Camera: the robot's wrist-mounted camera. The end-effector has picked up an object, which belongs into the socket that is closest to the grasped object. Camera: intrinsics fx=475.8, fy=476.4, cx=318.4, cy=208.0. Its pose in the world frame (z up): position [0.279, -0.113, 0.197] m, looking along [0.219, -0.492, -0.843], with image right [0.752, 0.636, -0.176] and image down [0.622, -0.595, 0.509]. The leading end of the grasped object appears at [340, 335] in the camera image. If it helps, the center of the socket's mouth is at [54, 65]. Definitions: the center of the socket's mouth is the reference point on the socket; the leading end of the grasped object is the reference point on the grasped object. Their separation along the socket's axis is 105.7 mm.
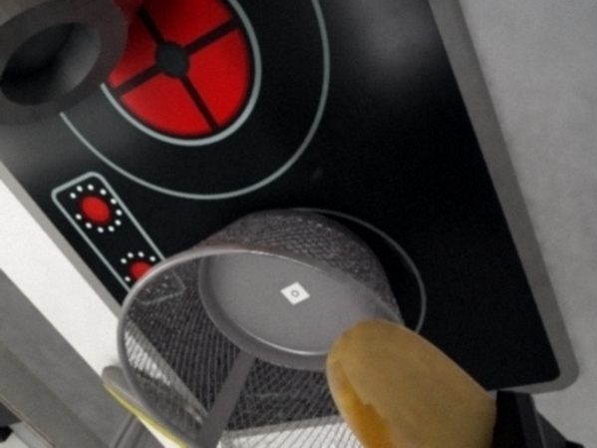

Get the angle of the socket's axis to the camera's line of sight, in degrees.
58

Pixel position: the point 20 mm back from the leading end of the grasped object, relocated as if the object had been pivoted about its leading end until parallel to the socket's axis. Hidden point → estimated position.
[388, 389]

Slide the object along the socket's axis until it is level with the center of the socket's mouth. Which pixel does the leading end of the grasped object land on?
[98, 61]

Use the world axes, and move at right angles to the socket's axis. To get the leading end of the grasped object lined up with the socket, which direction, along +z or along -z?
+z

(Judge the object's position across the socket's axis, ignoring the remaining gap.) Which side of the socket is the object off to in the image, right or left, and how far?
Right, 9.9 mm

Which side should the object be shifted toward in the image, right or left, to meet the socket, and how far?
Left, 9.9 mm

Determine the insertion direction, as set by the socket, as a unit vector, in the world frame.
[-0.96, 0.00, -0.30]

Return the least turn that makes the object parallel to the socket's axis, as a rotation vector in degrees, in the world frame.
[1, -4, -3]

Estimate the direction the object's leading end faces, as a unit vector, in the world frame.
[-0.97, -0.05, -0.22]

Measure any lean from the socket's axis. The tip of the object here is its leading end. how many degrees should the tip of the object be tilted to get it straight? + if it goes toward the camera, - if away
-2°

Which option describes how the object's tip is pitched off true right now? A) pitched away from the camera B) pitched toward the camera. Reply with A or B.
B

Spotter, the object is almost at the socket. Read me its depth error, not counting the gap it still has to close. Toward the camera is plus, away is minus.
-10.7 mm

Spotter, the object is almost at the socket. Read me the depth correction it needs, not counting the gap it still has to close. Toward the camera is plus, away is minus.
+10.7 mm

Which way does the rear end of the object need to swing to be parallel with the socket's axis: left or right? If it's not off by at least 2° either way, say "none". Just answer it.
left
